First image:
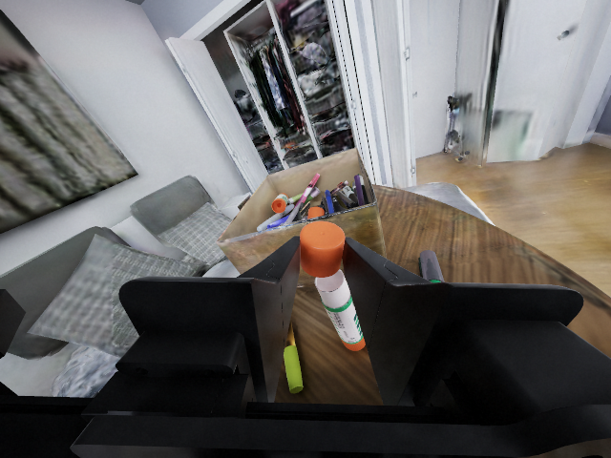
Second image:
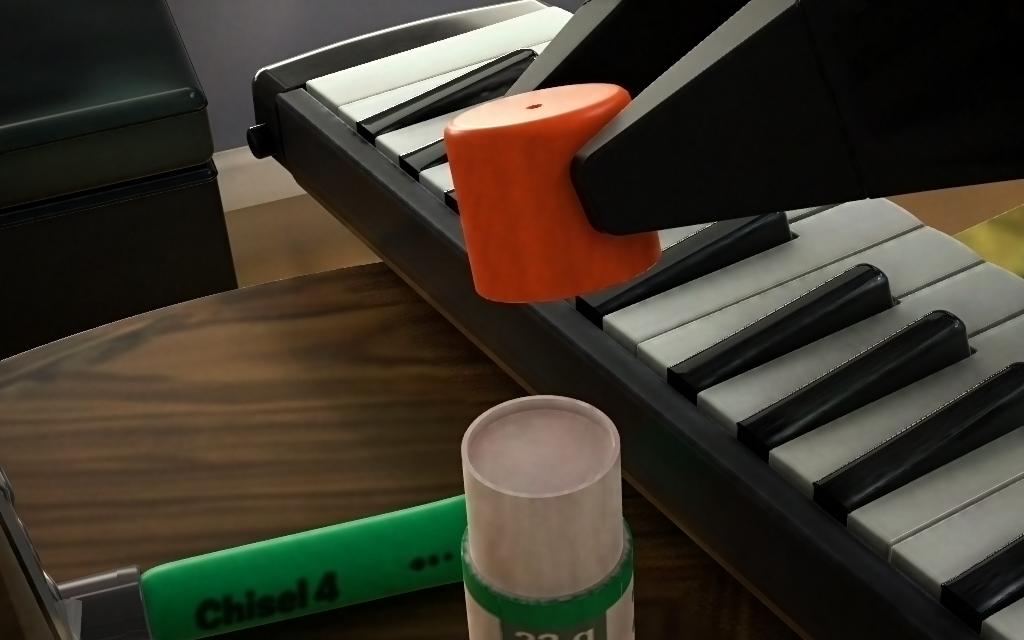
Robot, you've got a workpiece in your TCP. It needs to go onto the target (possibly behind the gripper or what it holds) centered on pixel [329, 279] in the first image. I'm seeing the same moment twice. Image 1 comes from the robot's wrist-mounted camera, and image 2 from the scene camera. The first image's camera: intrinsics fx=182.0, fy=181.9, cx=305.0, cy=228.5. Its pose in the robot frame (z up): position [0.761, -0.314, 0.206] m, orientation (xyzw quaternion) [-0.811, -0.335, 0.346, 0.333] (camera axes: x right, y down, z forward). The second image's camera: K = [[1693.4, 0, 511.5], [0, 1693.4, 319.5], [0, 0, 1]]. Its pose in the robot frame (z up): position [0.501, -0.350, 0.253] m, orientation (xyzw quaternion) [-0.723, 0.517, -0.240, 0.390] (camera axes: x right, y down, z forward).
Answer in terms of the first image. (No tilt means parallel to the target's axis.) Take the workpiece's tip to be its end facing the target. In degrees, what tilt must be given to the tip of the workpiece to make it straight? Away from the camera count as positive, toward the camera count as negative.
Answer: -8°
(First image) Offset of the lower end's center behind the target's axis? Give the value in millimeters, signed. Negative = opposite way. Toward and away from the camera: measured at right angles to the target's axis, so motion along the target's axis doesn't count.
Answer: -6.8
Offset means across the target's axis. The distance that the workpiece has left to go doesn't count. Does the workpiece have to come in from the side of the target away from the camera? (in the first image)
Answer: No
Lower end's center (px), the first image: (320, 261)
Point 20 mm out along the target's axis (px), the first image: (321, 261)
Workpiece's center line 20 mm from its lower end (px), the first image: (322, 237)
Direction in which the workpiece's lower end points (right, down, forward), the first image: [0.00, 0.79, 0.62]
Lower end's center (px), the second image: (568, 271)
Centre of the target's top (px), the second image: (540, 444)
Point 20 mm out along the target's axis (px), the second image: (533, 332)
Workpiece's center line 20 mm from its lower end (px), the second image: (539, 129)
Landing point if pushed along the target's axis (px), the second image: (575, 422)
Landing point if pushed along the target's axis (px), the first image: (331, 286)
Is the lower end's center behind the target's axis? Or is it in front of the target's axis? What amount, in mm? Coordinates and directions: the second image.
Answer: Behind, 4.5 mm
